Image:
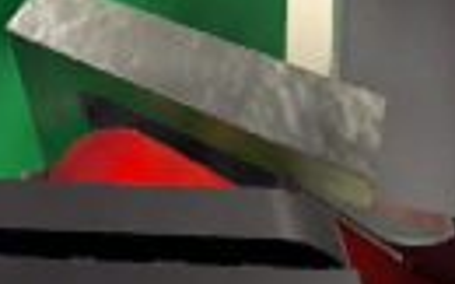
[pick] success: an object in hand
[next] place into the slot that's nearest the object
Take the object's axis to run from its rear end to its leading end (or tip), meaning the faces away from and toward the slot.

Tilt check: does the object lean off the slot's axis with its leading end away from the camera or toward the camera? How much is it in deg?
0°

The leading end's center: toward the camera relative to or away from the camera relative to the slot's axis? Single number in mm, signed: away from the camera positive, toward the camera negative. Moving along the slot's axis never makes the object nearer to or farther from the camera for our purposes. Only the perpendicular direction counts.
-12.4

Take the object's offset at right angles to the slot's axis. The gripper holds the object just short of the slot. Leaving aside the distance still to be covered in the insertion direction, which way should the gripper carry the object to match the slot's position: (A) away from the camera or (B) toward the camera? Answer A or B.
A
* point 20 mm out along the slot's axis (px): (141, 227)
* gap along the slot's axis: 8.6 mm

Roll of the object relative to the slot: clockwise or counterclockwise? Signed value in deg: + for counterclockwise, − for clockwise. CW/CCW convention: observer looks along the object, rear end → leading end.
-8

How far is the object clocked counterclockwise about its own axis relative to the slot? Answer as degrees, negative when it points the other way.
-8
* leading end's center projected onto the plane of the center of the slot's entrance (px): (207, 138)
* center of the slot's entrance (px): (175, 148)
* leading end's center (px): (193, 172)

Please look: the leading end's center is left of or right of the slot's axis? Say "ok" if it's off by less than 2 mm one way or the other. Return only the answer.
right

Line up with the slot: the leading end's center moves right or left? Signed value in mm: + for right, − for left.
-6.0
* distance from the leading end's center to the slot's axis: 13.8 mm
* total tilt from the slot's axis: 1°
